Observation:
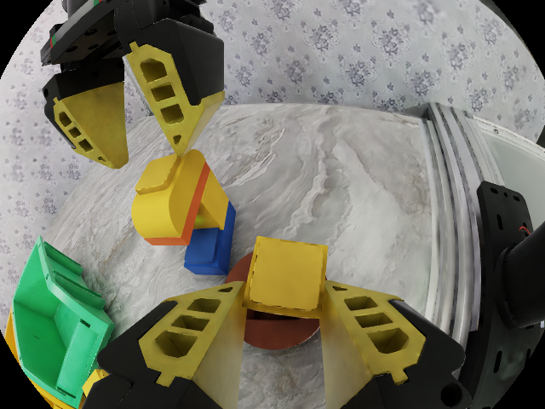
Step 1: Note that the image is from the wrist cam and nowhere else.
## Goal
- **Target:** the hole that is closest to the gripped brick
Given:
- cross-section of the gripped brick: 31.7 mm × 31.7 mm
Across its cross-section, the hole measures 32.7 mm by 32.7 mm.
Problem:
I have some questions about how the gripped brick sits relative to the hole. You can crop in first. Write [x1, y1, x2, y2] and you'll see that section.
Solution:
[210, 210, 360, 360]
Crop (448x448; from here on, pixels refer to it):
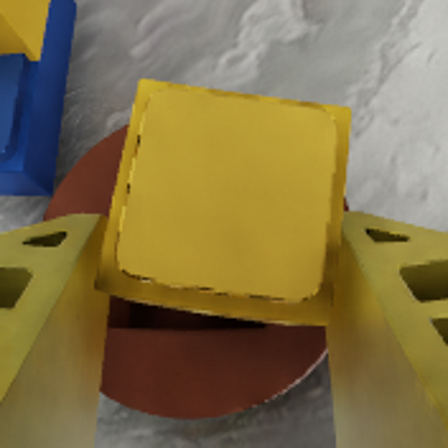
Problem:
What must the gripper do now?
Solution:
Tilt the gripped brick's tail end 10.0° left and 6.0° up in the image, pivoting on its leading end. Turn it 9.5° counterclockwise, as seen from its tail end. Move the gripped brick 9.3 mm left and 1.4 mm down in the image. Then slide it straight in.
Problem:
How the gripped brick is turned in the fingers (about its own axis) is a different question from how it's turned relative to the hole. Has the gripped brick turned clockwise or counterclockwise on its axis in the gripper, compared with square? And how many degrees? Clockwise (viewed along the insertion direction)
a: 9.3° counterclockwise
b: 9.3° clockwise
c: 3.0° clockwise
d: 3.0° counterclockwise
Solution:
b
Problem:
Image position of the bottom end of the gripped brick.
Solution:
(223, 236)
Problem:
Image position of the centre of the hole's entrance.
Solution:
(186, 254)
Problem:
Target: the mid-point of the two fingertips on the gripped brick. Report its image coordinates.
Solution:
(216, 238)
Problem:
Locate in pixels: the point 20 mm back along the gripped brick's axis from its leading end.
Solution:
(226, 219)
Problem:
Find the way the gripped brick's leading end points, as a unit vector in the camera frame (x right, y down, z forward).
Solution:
[0.04, 0.52, 0.85]
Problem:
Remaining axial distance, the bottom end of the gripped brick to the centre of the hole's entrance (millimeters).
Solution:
8.7 mm
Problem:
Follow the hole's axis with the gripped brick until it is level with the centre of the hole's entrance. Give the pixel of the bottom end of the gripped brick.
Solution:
(230, 245)
